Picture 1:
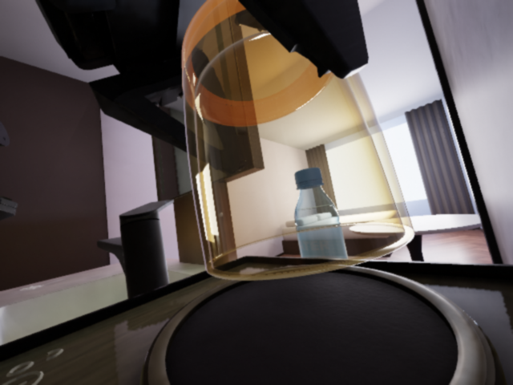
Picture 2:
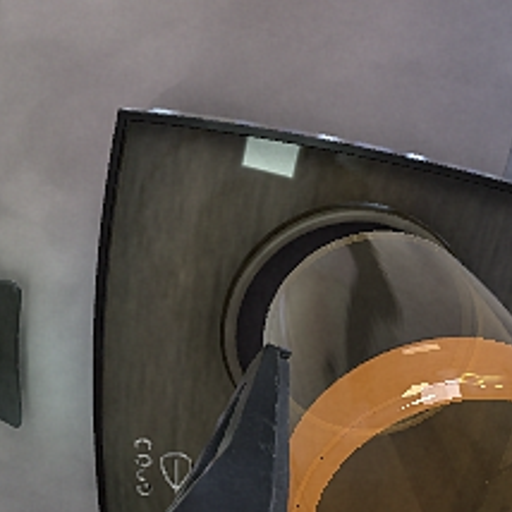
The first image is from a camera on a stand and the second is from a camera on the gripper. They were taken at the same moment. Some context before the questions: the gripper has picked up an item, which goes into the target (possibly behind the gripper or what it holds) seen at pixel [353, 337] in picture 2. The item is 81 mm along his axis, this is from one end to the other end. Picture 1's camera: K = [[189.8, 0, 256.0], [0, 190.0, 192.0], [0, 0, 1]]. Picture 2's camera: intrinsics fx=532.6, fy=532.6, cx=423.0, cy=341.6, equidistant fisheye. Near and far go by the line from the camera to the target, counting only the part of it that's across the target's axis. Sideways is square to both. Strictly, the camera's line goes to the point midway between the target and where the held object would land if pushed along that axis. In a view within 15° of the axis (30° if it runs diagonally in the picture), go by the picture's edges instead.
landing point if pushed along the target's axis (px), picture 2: (364,319)
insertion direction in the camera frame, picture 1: [0.16, 0.98, -0.12]

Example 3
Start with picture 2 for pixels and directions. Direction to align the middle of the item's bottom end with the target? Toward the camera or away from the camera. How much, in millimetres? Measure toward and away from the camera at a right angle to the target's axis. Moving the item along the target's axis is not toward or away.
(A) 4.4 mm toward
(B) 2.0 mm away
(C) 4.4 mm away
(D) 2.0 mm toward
C

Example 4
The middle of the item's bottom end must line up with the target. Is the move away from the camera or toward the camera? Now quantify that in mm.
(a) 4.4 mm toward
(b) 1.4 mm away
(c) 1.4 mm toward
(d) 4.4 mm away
d
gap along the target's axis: 18.6 mm
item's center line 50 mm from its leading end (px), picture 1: (271,125)
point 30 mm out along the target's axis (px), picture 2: (372,377)
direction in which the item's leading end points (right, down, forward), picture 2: [-0.26, -0.43, 0.86]

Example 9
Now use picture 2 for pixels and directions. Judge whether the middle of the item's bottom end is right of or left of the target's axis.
right

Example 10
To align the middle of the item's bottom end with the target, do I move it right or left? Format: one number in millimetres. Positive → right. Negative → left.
-6.6
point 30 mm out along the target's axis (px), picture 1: (278,218)
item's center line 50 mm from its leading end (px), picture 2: (416,430)
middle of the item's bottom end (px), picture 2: (377,340)
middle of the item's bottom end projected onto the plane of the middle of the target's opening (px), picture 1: (308,294)
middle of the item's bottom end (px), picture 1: (299,244)
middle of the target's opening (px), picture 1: (292,302)
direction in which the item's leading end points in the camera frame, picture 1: [0.21, 0.97, -0.12]
